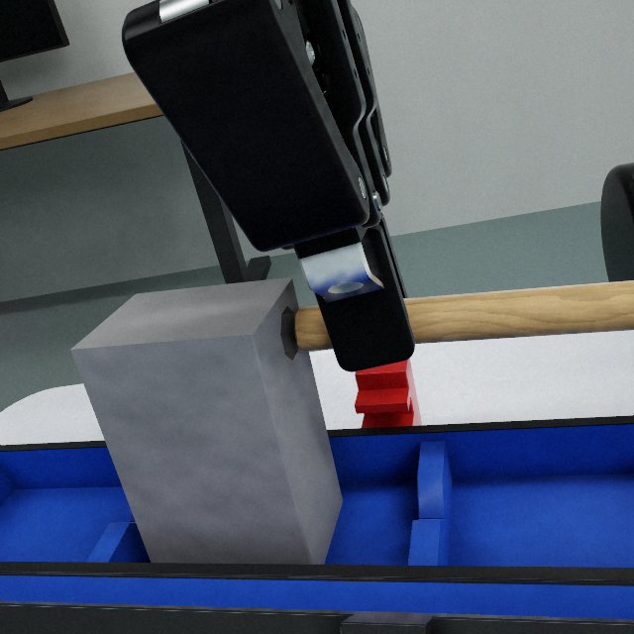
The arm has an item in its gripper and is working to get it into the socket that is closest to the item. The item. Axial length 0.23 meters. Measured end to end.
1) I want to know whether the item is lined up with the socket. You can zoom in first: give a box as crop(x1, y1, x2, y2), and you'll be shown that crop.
crop(230, 280, 360, 410)
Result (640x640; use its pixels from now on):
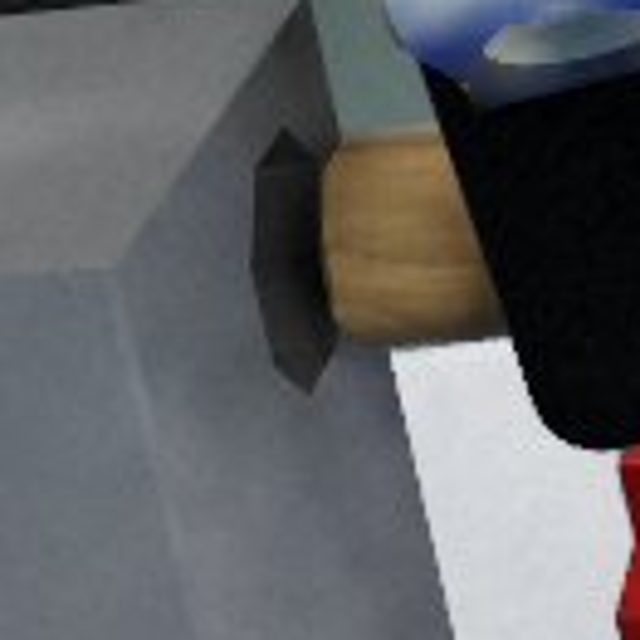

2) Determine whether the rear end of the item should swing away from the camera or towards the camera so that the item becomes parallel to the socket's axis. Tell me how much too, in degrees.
Towards, 3.3°

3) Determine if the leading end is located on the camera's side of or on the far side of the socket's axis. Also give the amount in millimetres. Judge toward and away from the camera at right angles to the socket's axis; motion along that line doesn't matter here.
Far side, 5.0 mm

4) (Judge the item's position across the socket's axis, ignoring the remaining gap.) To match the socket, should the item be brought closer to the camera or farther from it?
Closer
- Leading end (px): (342, 240)
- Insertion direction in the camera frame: [-0.95, 0.08, 0.29]
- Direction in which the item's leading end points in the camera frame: [-0.97, 0.07, 0.23]
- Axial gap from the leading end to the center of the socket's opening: 1.2 mm
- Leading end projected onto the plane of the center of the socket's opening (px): (322, 242)
